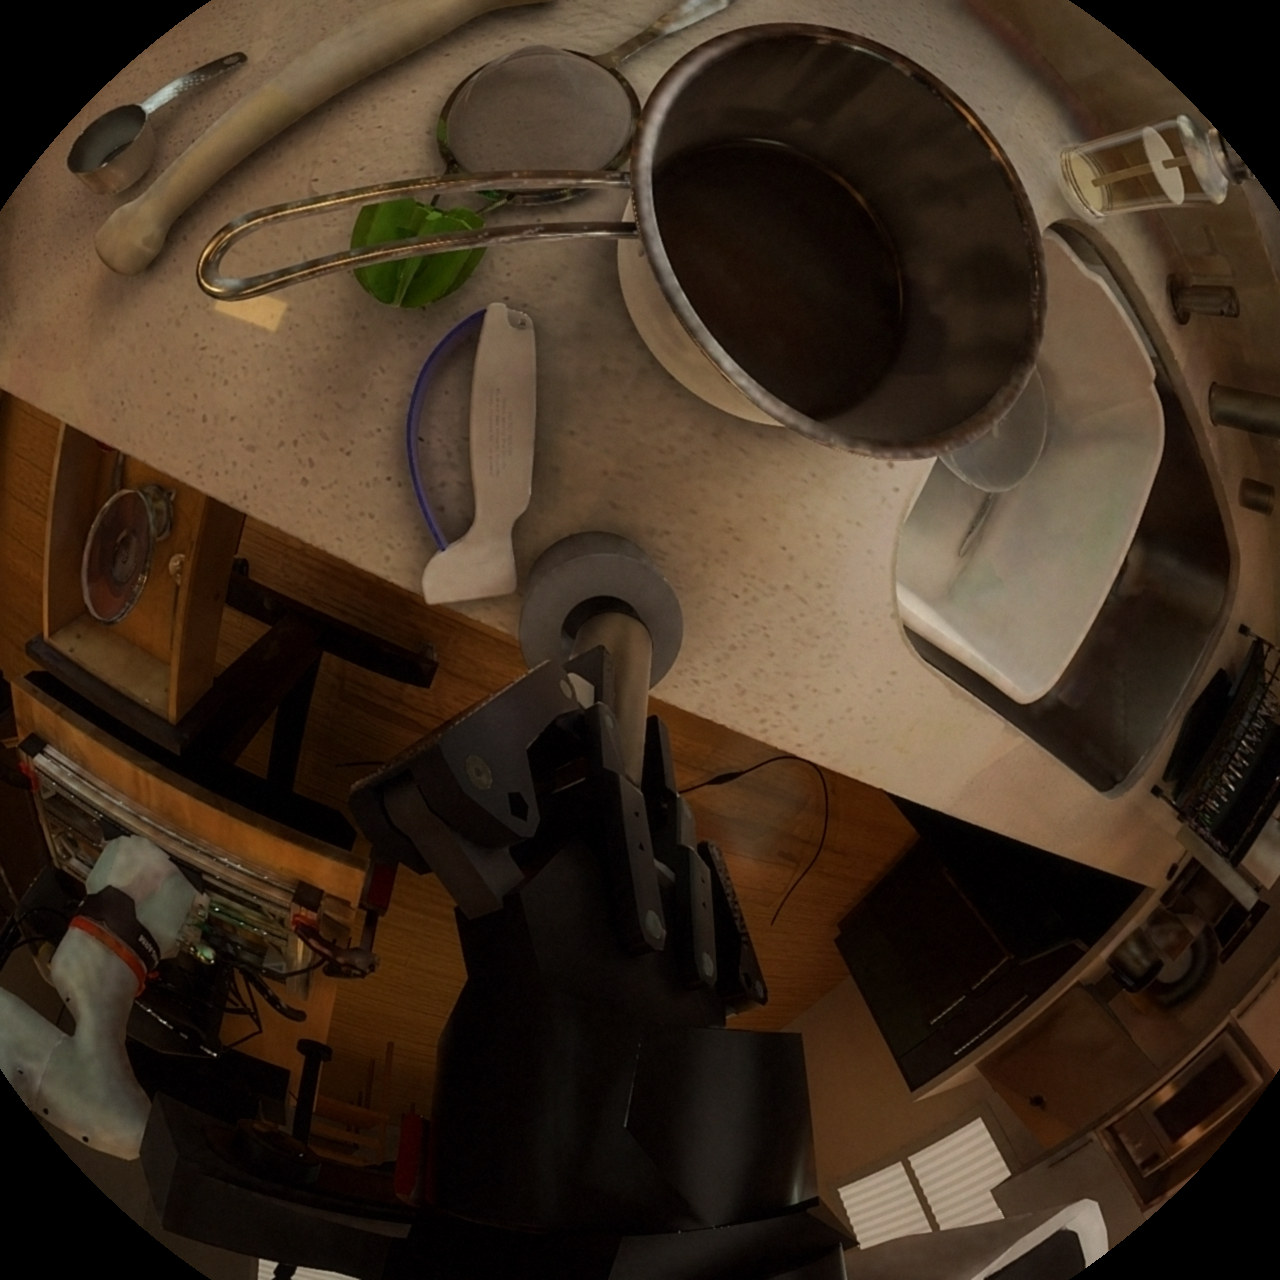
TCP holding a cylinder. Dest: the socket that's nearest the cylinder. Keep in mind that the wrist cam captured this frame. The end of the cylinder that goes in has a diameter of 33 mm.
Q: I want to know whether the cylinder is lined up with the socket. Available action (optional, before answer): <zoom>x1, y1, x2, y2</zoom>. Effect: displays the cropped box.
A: <zoom>520, 530, 710, 720</zoom>
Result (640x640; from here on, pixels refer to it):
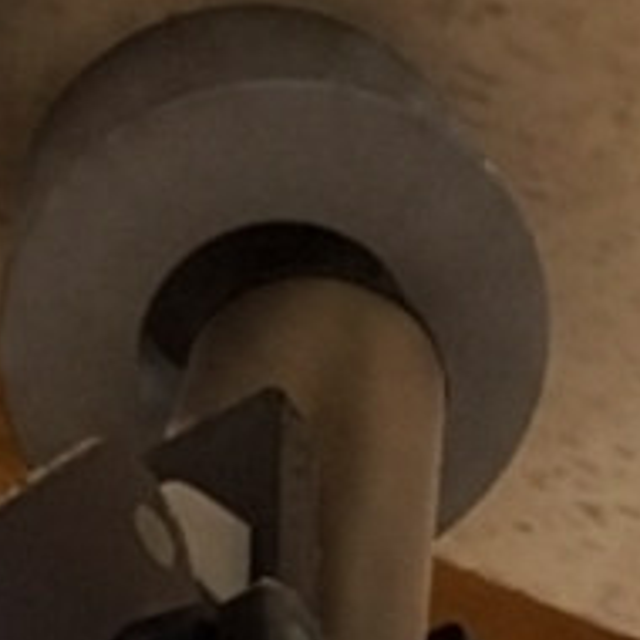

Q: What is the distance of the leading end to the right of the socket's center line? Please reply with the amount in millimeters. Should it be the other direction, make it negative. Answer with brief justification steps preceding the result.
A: Leading end at (317, 378), socket at (277, 354)
Gap along the axis ≈ 11.1 mm
Pushed straight in, it lands at (306, 343)
Its miss has a component of 31.6 px to the right
Scale that way ≈ 7.69 px/mm
Offset = 31.6 / 7.69 = 4.1 mm
So: 4.1

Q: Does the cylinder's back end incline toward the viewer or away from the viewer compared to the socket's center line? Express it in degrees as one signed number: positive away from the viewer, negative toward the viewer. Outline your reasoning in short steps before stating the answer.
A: Leading end at (317, 378)
10 mm back along its center line: (308, 426)
If it were straight, that would be at (327, 411)
The difference has a component of 11.0 px away from the viewer
At about 7.52 px/mm, that's 11.0 / 7.52 = 1.5 mm
Its back end leans asin(1.5 / 10) = 9° that way, so its leading end points toward the viewer
So: 9

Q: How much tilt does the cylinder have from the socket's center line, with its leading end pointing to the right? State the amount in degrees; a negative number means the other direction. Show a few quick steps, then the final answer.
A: Leading end at (317, 378)
10 mm back along its center line: (308, 426)
If it were straight, that would be at (327, 411)
The difference has a component of 22.1 px to the left
At about 8.36 px/mm, that's 22.1 / 8.36 = 2.6 mm
Its back end leans asin(2.6 / 10) = 15° that way, so its leading end points to the right
So: 15

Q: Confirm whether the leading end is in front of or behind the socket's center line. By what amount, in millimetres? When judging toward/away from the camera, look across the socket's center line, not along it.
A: in front, 0.3 mm

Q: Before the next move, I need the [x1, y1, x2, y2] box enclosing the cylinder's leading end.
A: [187, 266, 447, 481]

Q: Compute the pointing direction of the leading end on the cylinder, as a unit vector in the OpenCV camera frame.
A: [0.07, -0.58, 0.81]

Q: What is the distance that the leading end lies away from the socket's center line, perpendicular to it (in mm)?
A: 4.1 mm
